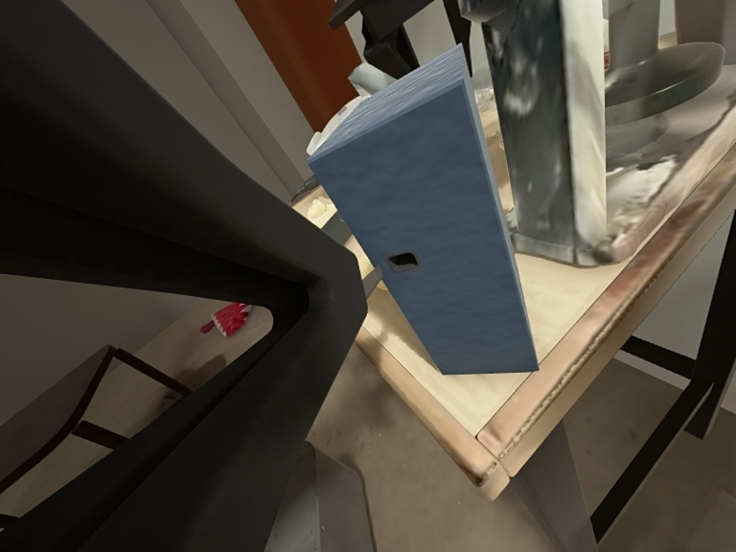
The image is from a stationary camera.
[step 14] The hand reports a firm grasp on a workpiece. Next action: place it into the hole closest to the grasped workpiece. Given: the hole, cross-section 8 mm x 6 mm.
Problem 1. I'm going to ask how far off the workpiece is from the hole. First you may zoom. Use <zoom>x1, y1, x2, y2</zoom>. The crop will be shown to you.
<zoom>330, 210, 440, 320</zoom>
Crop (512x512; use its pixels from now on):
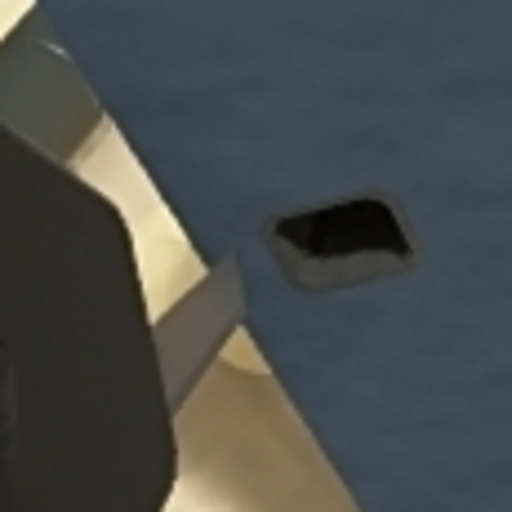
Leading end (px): (239, 251)
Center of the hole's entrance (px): (341, 243)
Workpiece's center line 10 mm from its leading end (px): (181, 337)
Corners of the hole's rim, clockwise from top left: (265, 223), (382, 193), (418, 264), (304, 290)
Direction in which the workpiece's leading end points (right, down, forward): [0.38, -0.53, 0.76]
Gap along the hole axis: 1 mm
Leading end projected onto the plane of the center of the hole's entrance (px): (242, 242)
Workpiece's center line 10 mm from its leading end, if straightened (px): (207, 363)

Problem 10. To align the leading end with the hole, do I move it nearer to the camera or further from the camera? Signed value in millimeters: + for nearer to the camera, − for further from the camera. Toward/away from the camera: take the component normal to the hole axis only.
2

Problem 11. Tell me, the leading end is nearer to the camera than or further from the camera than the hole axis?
Further

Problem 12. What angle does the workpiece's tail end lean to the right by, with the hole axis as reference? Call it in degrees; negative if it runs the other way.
-10

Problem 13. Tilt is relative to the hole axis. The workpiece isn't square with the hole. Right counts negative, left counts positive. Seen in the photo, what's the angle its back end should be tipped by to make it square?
-10°

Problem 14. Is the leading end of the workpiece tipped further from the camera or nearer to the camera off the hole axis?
Further

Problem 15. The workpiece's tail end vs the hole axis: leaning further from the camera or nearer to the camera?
Nearer

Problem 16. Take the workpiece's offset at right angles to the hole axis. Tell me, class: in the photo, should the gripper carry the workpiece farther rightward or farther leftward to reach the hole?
It should carry it farther rightward.

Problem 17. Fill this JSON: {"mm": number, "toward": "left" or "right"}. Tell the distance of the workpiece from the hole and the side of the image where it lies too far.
{"mm": 6, "toward": "left"}
